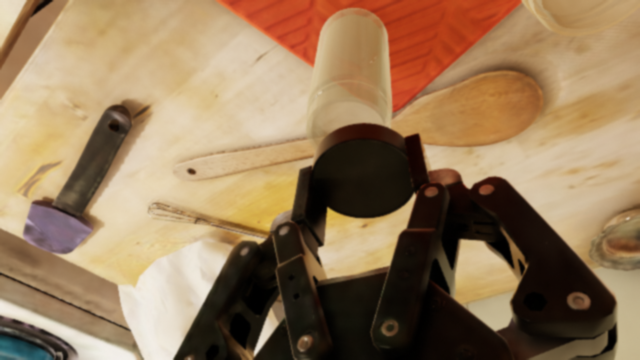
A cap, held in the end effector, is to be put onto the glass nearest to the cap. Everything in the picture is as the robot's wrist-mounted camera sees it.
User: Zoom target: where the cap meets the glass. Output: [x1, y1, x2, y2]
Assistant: [250, 40, 470, 260]
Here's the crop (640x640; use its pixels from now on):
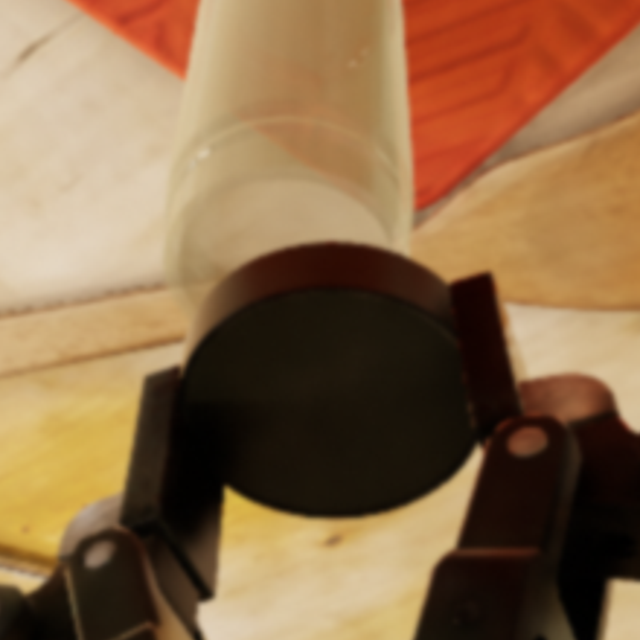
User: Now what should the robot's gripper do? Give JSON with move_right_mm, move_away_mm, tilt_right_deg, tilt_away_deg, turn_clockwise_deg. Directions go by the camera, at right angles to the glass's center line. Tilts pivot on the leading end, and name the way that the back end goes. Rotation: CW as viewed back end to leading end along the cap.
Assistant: {"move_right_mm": -8.7, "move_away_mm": -3.4, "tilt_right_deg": 0, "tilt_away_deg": 4, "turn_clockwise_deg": 0}
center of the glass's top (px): [285, 269]
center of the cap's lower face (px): [331, 366]
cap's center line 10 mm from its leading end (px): [330, 404]
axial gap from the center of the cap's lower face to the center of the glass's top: 21.4 mm
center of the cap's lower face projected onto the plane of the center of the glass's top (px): [332, 285]
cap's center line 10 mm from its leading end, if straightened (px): [330, 407]
